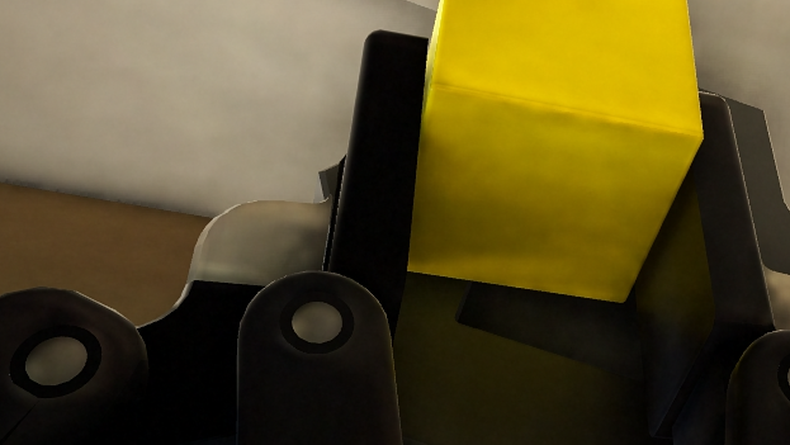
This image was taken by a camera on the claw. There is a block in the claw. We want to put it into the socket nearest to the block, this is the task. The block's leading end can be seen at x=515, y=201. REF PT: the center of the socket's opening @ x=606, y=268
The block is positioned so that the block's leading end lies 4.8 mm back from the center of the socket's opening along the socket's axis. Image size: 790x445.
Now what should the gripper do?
Twist the block 11.8° clockwise, as seen from its rear end. Move the block 14.5 mm to the right. Then slide it straight in.
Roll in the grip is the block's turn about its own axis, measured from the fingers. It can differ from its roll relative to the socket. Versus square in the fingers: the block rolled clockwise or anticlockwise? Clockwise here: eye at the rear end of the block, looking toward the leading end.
clockwise
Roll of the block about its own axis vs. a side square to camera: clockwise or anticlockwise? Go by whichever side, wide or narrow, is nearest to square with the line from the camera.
anticlockwise
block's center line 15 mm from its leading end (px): x=542, y=118
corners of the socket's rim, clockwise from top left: x=518, y=150, x=732, y=225, x=712, y=408, x=453, y=320
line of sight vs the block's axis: 45.4°
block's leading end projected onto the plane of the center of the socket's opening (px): x=507, y=226
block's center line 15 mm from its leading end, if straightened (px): x=544, y=116
